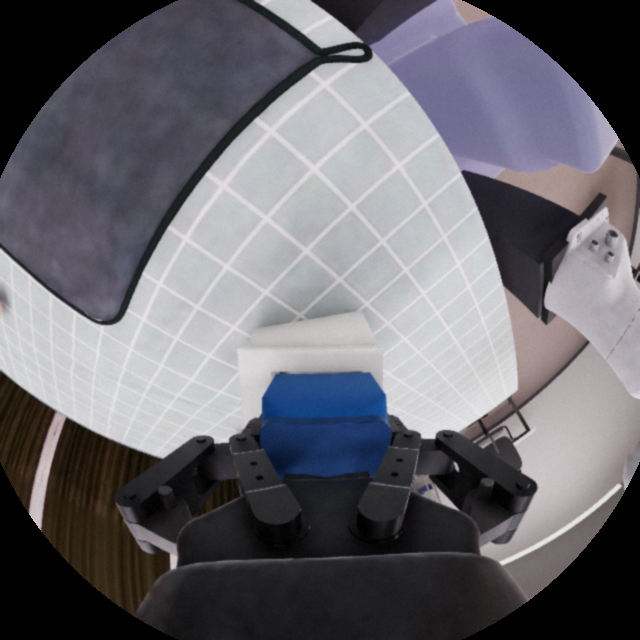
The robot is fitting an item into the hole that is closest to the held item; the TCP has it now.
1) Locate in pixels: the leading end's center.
[323, 416]
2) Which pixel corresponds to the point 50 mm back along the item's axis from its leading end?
[325, 462]
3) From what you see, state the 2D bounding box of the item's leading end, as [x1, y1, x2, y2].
[274, 371, 371, 452]
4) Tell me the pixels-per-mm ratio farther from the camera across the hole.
1.3
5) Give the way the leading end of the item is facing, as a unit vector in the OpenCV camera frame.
[0.00, -0.08, 1.00]
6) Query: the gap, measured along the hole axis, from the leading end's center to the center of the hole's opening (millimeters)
9.6 mm
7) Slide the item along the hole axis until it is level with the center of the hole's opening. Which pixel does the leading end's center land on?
[324, 411]
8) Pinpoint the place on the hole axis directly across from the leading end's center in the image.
[315, 420]
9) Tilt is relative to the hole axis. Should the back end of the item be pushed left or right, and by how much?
Left, 6°
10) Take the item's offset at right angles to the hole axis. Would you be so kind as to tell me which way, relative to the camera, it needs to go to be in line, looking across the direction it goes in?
Away from the camera
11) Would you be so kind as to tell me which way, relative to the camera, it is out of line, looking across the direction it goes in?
Toward the camera
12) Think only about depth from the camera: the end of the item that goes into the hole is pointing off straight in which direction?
Toward the camera
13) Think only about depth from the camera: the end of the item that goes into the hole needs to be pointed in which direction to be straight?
Away from the camera
